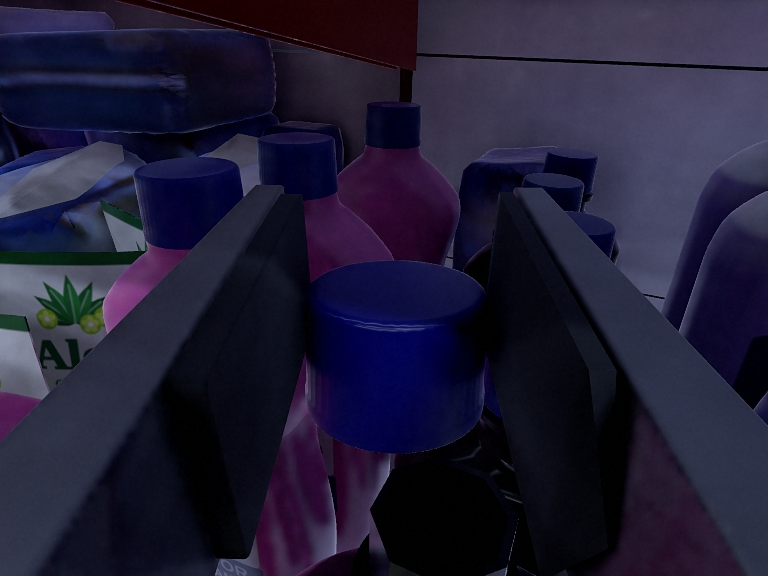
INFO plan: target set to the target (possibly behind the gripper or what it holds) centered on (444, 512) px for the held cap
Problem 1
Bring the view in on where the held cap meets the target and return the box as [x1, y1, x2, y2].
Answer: [220, 116, 680, 576]
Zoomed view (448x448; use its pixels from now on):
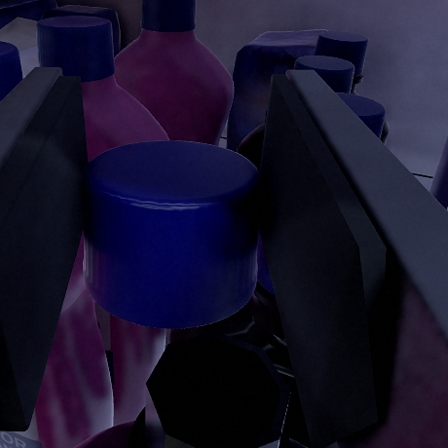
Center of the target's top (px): (218, 386)
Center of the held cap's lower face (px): (169, 271)
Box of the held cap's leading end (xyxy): [83, 230, 256, 329]
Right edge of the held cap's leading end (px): (256, 277)
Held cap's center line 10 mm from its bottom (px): (170, 218)
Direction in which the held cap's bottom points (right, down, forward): [-0.01, 0.93, 0.37]
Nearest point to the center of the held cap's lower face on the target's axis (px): (225, 322)
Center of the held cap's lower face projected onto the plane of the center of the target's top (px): (167, 332)
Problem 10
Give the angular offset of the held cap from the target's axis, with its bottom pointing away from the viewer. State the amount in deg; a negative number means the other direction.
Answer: -6
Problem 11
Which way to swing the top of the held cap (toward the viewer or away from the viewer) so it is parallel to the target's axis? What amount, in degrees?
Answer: Toward, 6 degrees
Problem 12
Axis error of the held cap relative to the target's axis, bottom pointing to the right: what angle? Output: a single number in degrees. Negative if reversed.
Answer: 1
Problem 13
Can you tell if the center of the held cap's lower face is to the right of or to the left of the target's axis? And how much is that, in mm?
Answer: Left, 9 mm
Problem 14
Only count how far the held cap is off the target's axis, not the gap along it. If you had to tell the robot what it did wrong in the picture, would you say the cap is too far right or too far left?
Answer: I'd say it's too far left.
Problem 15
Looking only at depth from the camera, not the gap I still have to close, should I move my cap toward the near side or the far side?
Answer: Toward the near side.
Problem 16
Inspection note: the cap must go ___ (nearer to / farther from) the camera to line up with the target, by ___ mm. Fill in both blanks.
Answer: Nearer to, 10 mm
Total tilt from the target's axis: 6 degrees
